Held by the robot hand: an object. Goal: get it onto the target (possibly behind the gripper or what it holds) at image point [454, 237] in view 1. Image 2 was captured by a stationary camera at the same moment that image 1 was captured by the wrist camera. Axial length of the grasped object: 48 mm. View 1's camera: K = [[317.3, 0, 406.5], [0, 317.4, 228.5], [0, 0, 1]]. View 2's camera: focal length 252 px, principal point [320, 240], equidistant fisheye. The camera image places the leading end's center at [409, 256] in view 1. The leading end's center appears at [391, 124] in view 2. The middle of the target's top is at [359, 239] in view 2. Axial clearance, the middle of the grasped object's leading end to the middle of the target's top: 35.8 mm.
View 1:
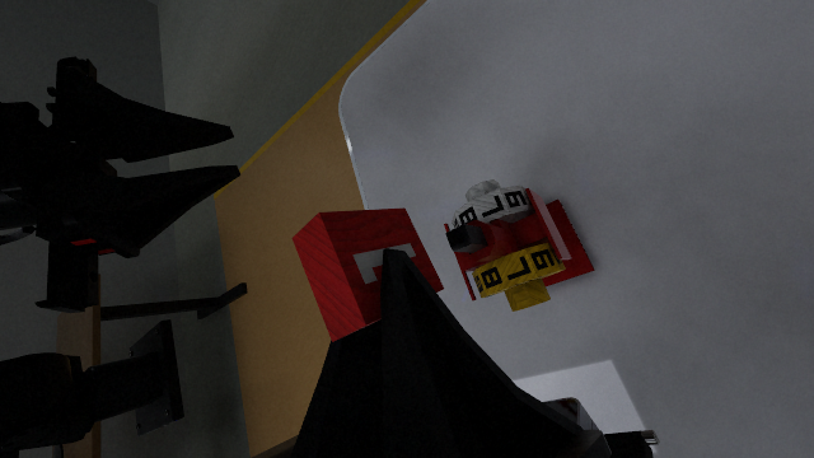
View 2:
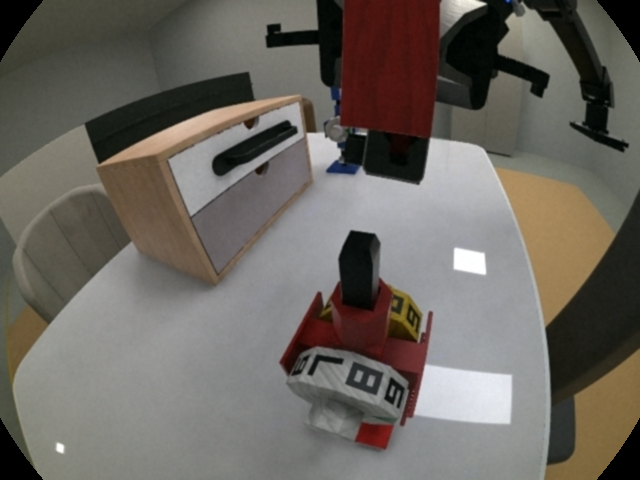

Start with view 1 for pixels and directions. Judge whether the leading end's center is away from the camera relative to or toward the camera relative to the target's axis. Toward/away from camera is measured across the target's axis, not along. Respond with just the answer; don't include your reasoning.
Away
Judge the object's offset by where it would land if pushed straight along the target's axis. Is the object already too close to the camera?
No
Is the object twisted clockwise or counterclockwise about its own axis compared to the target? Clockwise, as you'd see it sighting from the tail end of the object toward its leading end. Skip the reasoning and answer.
Counterclockwise
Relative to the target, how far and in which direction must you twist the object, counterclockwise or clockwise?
Twist it 8.4° clockwise.
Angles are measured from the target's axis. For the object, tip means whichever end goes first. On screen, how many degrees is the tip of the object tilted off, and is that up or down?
9.6°, up
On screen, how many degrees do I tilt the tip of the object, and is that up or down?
9.6°, down
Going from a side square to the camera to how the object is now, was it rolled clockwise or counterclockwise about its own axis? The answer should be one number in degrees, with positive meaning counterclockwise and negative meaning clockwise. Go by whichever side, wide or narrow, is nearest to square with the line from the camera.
13.8
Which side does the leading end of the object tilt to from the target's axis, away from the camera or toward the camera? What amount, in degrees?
Toward, 1.1 deg
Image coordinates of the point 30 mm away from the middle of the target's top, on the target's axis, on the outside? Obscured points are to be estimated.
[425, 233]
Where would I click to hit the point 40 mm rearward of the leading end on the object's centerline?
[343, 273]
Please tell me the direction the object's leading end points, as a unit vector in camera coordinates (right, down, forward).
[0.60, -0.08, 0.80]
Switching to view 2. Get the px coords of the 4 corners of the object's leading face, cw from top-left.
[339, 126], [369, 116], [422, 124], [430, 138]
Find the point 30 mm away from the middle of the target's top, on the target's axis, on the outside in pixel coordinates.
[355, 150]
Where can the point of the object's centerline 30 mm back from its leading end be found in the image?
[397, 21]
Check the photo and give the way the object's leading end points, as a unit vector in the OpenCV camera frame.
[-0.02, 0.84, 0.54]
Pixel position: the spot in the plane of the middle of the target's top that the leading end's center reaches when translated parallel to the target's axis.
[389, 228]
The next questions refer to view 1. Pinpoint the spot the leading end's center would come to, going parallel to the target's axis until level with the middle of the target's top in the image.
[446, 256]
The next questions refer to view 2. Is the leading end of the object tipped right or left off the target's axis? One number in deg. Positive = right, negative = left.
-6.9
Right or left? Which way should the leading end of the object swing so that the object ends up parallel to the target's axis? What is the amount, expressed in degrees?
Right, 6.9 deg
